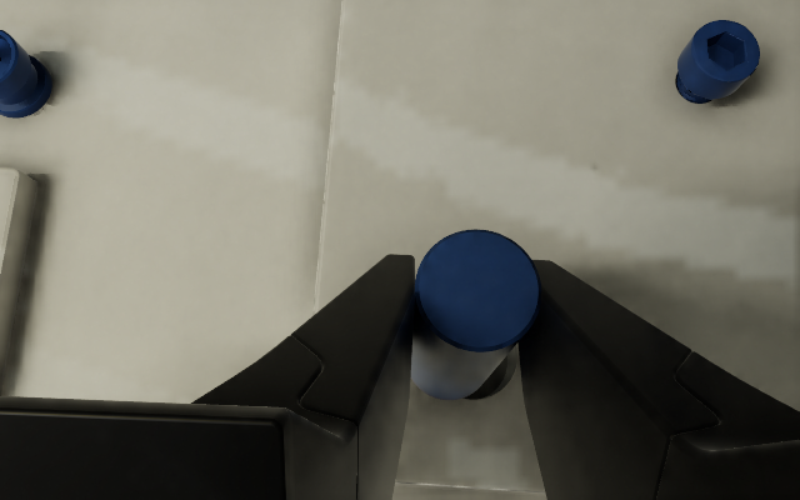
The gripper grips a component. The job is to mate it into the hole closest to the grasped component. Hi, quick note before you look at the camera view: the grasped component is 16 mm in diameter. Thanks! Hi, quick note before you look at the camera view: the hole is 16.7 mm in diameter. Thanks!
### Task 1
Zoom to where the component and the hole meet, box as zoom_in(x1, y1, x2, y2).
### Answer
zoom_in(330, 260, 550, 480)
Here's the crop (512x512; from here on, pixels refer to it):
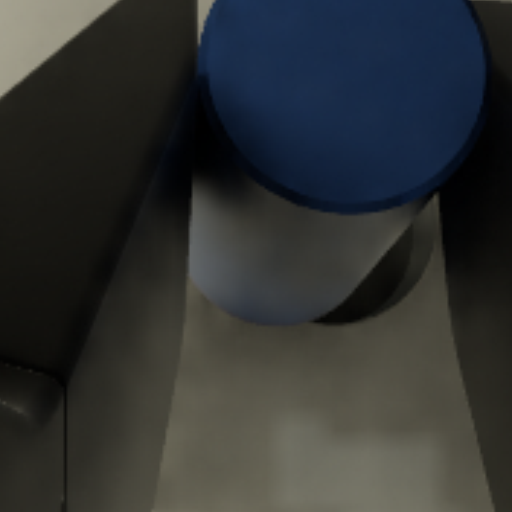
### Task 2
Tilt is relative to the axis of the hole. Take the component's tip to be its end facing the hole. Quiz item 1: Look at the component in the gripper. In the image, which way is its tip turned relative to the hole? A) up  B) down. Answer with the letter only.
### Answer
B
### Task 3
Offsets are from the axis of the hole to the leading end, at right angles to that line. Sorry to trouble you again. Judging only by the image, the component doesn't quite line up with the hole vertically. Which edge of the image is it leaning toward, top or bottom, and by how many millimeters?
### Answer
Bottom, 0.8 mm
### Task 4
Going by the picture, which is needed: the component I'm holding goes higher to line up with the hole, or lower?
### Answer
higher
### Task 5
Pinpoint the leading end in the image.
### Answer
[274, 226]
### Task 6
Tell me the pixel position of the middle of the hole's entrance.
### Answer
[332, 218]
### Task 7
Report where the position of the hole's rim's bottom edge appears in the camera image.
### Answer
[334, 324]
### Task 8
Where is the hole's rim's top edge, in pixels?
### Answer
[330, 114]
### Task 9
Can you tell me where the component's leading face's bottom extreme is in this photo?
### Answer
[276, 327]
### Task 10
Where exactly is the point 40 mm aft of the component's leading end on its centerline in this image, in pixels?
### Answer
[328, 106]
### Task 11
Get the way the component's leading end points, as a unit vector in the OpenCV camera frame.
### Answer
[-0.02, 0.31, 0.95]
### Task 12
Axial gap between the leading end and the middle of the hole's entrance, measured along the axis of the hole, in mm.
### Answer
Unclear from nearly end-on: roughly 0 to 10 mm. A look from the side would settle it.
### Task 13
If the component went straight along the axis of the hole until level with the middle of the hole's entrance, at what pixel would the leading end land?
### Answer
[273, 228]
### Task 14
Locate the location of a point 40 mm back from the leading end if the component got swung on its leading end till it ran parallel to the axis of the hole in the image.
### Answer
[315, 164]
